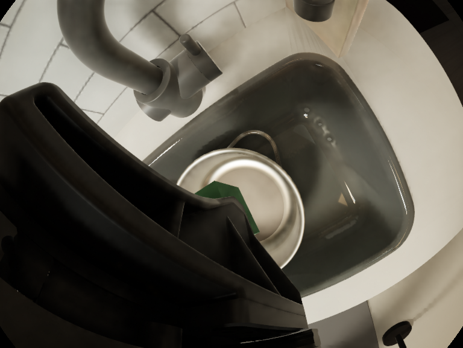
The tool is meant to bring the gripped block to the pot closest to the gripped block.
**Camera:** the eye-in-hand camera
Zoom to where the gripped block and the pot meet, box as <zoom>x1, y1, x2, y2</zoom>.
<zoom>150, 98, 400, 348</zoom>
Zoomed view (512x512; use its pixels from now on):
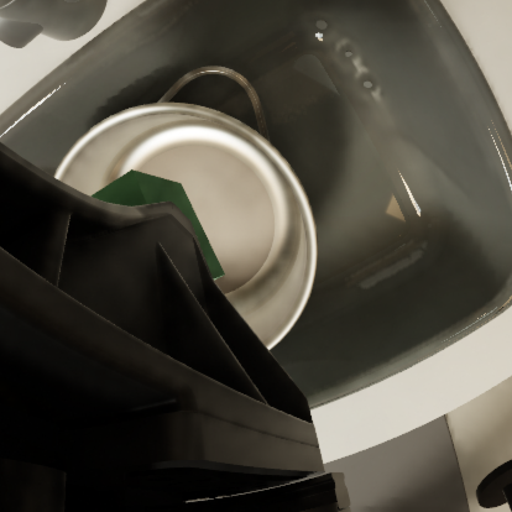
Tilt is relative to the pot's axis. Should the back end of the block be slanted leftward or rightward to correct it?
It should be slanted rightward.
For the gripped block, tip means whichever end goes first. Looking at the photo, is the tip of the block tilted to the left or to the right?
To the right.
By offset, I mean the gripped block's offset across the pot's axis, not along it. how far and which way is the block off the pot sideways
6.1 mm right
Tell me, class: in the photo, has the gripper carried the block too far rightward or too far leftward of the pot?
It has carried it too far rightward.
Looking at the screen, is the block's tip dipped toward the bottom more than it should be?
Yes
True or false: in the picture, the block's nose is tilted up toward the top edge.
False
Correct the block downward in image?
Yes
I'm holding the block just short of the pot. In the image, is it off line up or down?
up
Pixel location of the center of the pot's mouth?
[165, 253]
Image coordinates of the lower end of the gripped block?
[173, 243]
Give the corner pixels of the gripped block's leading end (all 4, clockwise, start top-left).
[127, 214], [181, 182], [225, 274], [166, 302]
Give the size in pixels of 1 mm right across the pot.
2.3
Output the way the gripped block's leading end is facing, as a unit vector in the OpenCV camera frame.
[0.43, 0.17, 0.89]
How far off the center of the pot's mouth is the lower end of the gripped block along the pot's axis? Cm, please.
0.90 cm
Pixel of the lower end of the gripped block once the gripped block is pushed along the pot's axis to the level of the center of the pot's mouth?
[180, 237]
